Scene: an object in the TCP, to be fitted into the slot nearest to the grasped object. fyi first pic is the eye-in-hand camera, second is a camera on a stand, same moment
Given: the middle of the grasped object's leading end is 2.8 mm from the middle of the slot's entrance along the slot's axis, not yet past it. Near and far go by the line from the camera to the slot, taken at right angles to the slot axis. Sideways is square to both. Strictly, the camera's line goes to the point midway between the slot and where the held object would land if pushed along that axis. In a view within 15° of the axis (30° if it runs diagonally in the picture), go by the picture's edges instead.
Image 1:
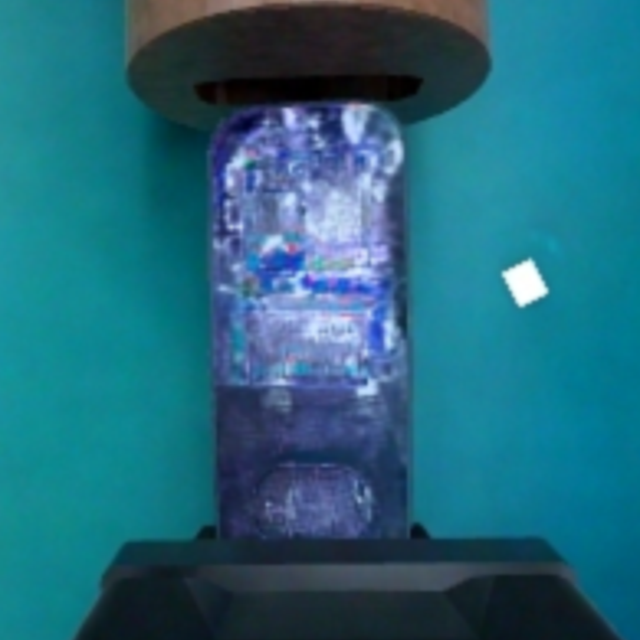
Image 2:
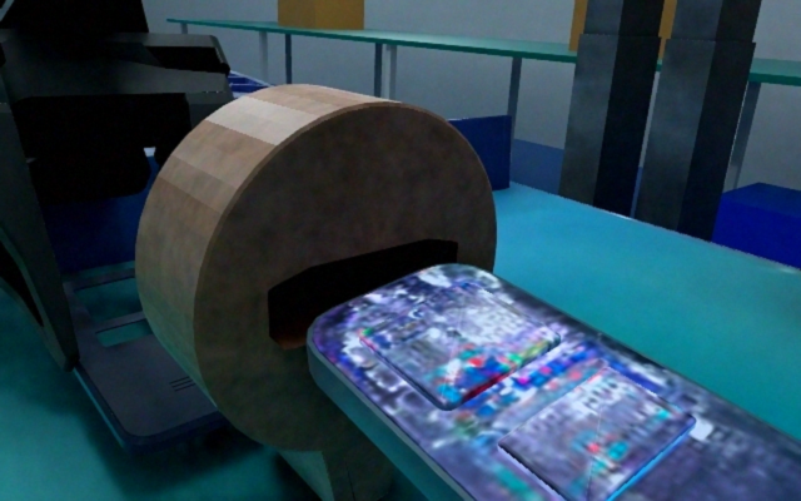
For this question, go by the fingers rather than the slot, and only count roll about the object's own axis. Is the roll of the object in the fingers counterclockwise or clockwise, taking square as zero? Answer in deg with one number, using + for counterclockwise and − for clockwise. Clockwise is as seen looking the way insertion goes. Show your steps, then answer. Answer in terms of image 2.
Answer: Across its leading end, its midline runs from (312, 332) to (438, 276)
Square in the fingers, that would run from (311, 322) to (437, 285)
So it's rolled about 9° counterclockwise
Answer: 9
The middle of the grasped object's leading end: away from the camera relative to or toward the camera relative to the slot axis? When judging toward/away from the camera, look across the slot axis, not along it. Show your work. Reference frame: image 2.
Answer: Image 2: leading end at (379, 302), slot at (372, 288)
Image 1: leading end at (307, 106), slot at (307, 90)
Let g be the gap along the axis, d the offset away from image 2's camera, and s the offset downward in image 2
s ≈ 2.0 mm
In image 2 it looks 2.8 mm out along the axis: 0.69 g + 0.72 d - 0.01 s = 2.8
In image 1 it looks -0.3 mm across the axis (right is positive): 0.79 d - 0.61 s = -0.3
Solving: g = 2.9 mm, d = 1.2 mm
Answer: Away
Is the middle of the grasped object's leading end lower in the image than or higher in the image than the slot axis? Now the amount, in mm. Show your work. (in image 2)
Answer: Leading end at (379, 302), slot at (372, 288)
Gap along the axis ≈ 2.8 mm
Pushed straight in, it lands at (371, 298)
Its miss has a component of 9.1 px down in the image
Scale that way ≈ 4.46 px/mm
Offset = 9.1 / 4.46 = 2.0 mm
Answer: Lower, 2.0 mm
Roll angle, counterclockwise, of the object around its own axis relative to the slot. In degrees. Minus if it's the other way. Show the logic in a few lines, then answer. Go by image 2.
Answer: Across its leading end, its midline runs from (312, 332) to (438, 276)
Matched to the slot, that would run from (311, 322) to (437, 285)
So it's rolled about 8° counterclockwise
Answer: 8
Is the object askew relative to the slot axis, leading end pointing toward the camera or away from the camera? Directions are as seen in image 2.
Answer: Toward
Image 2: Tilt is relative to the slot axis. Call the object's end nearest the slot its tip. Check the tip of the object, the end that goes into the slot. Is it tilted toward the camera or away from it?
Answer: Toward the camera
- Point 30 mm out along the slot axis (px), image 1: (311, 218)
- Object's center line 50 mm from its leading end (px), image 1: (310, 316)
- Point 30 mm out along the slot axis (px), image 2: (467, 342)
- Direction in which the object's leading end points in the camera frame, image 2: [-0.62, -0.37, 0.69]
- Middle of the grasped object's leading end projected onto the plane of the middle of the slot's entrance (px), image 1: (306, 94)
